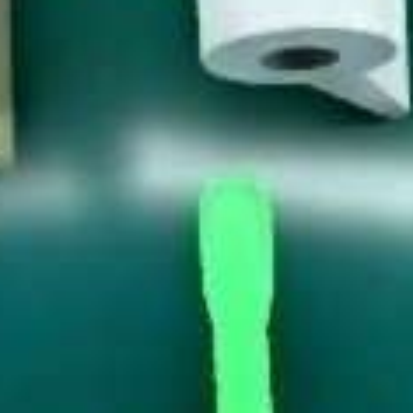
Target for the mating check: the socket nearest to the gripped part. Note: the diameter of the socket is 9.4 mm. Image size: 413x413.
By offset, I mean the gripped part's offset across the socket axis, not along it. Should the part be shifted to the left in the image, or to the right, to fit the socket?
It should be shifted to the right.

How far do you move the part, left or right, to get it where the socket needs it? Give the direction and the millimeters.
8 mm right

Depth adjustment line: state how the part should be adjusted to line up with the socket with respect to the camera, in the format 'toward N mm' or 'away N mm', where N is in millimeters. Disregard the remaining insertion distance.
toward 5 mm

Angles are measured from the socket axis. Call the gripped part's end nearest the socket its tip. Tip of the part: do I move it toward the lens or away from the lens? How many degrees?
Away from the lens, 8°
